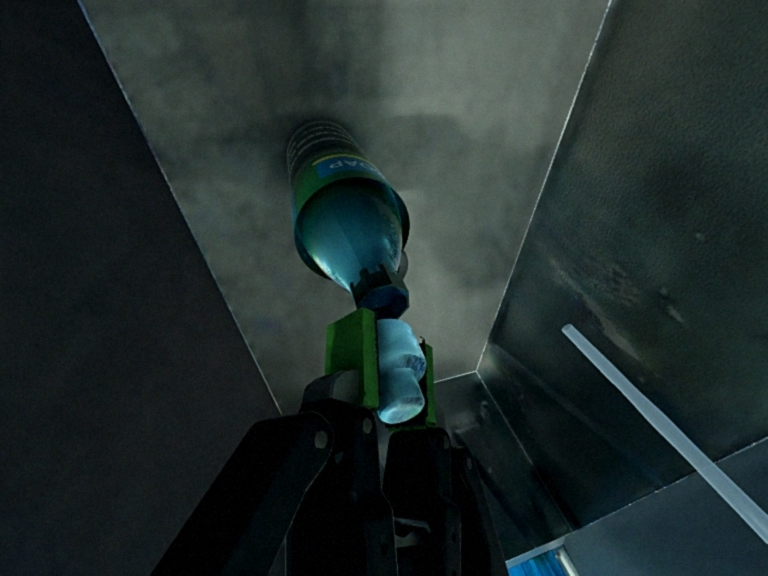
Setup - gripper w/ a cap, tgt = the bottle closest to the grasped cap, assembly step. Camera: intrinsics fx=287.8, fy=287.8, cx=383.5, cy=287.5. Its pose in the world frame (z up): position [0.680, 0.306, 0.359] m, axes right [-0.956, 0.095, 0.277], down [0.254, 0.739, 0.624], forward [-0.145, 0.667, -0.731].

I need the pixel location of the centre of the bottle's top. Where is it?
(383, 306)
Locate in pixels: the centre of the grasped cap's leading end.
(378, 343)
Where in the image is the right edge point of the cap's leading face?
(411, 329)
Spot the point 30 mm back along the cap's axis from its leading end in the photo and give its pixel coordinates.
(398, 398)
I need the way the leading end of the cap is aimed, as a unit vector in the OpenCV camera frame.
[-0.29, -0.62, 0.73]
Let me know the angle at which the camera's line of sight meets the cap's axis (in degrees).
53°
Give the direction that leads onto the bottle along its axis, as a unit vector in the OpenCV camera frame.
[-0.28, -0.62, 0.73]
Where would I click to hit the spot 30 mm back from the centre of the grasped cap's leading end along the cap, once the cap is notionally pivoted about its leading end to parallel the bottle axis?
(397, 399)
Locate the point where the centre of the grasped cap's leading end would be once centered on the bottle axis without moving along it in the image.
(392, 328)
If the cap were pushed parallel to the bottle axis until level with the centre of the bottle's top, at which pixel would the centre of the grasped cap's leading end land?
(370, 320)
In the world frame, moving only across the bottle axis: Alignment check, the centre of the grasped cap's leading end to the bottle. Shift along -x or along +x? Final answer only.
-x
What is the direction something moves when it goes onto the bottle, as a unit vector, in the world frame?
[0.00, 0.00, -1.00]
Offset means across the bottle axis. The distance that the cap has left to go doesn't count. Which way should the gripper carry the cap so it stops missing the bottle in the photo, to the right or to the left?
It should carry it to the right.
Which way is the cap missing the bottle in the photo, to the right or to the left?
It's missing it to the left.
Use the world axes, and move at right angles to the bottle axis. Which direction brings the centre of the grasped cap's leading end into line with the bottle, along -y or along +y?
-y
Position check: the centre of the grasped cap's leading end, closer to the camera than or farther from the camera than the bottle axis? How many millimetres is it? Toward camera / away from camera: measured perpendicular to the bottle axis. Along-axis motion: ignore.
Farther, 6.5 mm
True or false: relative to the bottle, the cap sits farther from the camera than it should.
True
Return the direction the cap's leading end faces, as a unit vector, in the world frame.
[0.01, 0.00, -1.00]
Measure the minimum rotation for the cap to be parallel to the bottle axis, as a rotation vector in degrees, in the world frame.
[0, 1, 0]
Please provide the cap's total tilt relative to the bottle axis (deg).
1°
